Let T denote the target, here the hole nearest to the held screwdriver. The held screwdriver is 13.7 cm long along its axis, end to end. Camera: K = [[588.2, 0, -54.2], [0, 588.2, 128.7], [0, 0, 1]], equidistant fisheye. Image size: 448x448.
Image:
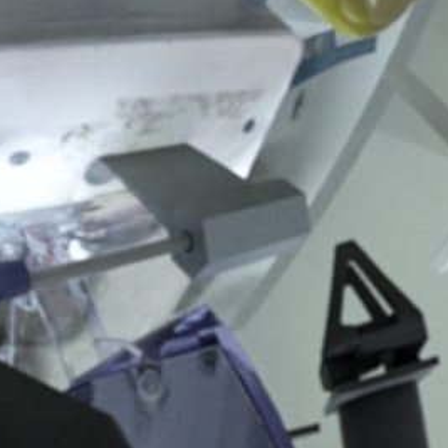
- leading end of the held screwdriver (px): (186, 240)
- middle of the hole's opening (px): (186, 241)
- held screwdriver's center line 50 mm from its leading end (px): (33, 280)
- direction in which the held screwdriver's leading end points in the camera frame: [0.96, -0.14, 0.23]
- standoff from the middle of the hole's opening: 1.4 mm
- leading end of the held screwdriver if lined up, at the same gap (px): (182, 242)
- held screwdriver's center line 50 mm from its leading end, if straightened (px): (30, 275)
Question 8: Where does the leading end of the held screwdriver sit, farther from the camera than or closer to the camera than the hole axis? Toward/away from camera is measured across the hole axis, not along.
closer
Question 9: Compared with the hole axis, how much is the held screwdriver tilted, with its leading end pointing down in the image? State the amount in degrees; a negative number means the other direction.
-2
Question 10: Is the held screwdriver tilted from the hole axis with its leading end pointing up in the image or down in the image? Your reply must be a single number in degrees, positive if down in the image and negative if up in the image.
-2
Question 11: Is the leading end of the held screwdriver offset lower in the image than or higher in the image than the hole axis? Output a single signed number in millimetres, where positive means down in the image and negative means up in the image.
-0.1
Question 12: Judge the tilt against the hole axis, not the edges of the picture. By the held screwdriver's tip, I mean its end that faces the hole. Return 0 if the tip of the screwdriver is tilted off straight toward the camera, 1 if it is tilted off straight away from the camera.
1
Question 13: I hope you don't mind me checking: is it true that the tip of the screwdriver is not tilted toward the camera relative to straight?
Yes
